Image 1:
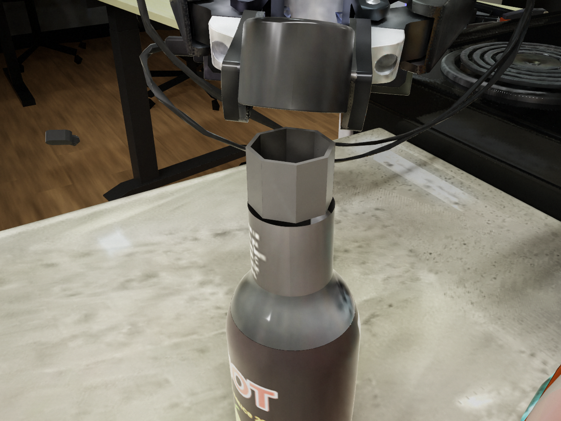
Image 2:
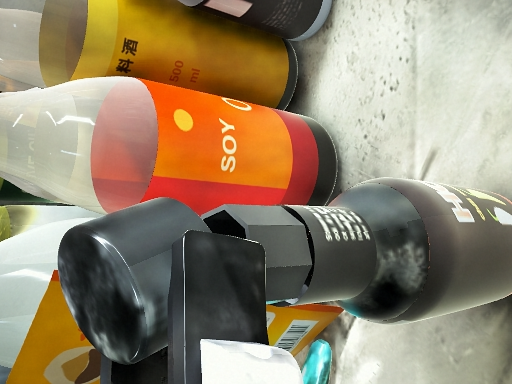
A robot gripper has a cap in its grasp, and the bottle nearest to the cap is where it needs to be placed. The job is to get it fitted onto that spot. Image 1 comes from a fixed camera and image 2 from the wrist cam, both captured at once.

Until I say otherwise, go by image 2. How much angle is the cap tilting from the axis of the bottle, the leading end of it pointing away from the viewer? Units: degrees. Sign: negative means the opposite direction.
4
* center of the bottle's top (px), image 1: [290, 144]
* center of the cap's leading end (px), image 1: [292, 108]
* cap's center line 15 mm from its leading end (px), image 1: [296, 57]
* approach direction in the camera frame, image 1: [0.00, 0.85, 0.53]
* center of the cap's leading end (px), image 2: [180, 260]
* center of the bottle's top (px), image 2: [219, 257]
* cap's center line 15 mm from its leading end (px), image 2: [131, 282]
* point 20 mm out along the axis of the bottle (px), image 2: [154, 260]
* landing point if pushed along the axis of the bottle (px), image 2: [219, 258]
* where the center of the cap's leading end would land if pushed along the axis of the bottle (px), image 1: [292, 144]
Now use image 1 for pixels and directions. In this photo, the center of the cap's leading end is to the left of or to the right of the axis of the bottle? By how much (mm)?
0.4 mm right
